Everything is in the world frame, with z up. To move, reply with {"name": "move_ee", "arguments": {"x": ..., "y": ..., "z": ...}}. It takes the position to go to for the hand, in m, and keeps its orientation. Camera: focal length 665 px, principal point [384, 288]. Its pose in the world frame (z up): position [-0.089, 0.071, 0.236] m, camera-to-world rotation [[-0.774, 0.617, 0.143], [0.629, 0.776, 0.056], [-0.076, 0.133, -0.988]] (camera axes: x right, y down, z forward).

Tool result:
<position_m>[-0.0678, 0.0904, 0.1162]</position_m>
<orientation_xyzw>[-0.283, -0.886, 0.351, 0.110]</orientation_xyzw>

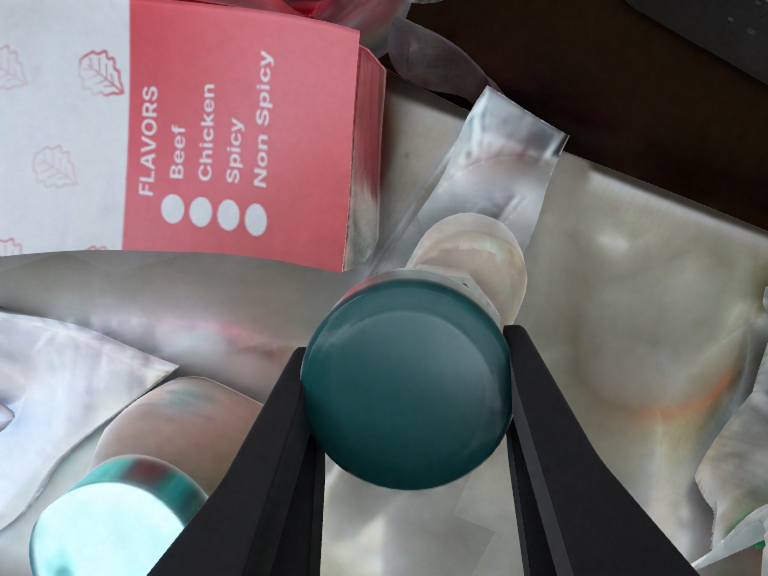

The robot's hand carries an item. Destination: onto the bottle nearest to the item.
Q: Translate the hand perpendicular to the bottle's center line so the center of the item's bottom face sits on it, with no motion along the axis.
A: {"name": "move_ee", "arguments": {"x": -0.0717, "y": 0.0939, "z": 0.1162}}
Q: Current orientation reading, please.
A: [-0.283, -0.886, 0.351, 0.110]
